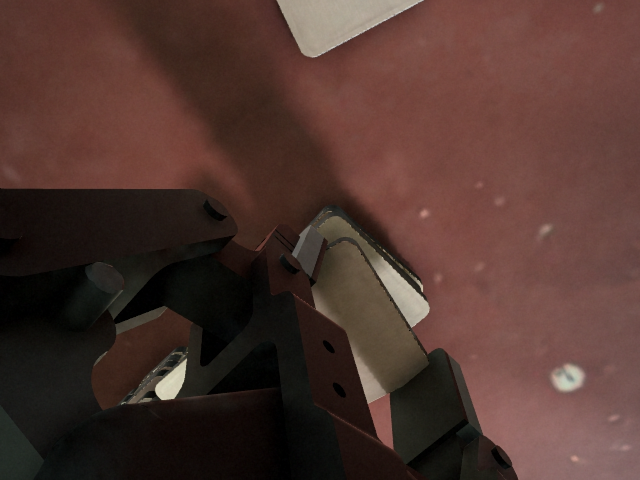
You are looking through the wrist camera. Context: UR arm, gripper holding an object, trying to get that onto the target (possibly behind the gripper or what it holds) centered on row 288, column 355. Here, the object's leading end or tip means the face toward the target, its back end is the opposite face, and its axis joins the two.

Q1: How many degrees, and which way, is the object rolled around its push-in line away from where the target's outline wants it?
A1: 12.5° clockwise.
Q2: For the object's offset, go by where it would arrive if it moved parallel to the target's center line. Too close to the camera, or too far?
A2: Too far.
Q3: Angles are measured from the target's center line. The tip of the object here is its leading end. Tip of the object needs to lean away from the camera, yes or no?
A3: No
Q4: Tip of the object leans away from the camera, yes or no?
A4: Yes
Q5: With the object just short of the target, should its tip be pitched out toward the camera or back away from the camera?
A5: Out toward the camera
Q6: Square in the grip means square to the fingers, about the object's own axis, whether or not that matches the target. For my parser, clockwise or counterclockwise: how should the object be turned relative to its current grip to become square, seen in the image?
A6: counterclockwise
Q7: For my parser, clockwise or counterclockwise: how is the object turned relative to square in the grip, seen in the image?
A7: clockwise
